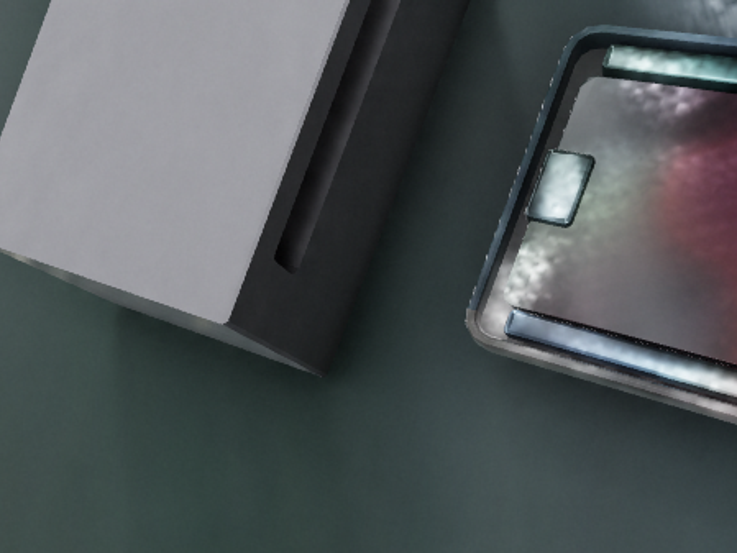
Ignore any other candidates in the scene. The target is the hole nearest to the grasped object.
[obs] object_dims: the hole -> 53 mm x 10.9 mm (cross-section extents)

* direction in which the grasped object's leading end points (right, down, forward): [-0.83, -0.32, 0.46]
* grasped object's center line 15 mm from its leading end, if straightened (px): (618, 210)
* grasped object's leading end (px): (517, 188)
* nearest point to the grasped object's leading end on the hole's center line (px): (519, 151)
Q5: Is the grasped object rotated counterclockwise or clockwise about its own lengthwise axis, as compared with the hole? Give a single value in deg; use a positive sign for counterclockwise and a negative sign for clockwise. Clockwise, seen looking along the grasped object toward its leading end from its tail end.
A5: 2
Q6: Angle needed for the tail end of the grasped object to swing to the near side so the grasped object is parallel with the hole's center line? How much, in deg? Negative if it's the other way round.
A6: -1
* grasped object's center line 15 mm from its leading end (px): (618, 209)
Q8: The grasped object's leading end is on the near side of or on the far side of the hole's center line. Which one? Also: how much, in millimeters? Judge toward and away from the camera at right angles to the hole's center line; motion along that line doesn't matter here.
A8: far side, 5.9 mm
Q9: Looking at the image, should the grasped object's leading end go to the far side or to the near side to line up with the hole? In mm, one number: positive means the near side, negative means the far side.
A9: 5.9
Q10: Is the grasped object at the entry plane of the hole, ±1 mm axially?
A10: no
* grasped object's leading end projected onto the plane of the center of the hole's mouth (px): (348, 151)
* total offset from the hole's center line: 7.9 mm
